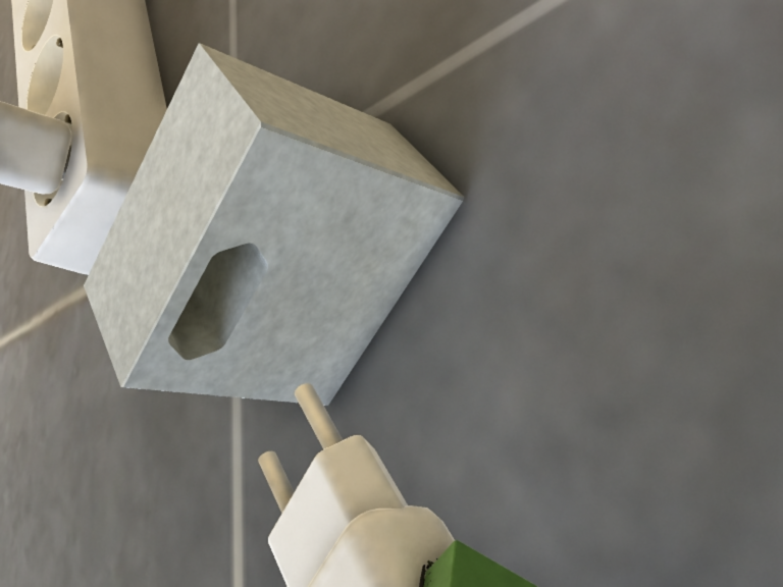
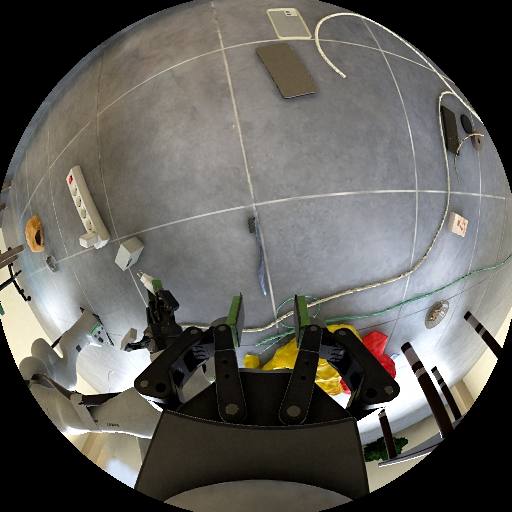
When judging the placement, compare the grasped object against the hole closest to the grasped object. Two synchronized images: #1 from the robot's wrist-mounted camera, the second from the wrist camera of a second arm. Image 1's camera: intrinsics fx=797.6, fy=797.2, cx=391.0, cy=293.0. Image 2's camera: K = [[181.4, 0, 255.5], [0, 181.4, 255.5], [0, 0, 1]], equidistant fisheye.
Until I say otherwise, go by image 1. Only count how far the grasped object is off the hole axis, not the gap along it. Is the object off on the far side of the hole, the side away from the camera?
Yes
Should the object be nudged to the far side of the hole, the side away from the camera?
No
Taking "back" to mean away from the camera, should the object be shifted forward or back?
forward
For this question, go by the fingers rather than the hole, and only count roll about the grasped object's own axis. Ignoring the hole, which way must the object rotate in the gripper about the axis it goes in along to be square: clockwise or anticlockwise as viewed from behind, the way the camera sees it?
clockwise
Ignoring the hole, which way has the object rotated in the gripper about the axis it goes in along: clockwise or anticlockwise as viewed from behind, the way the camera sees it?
anticlockwise
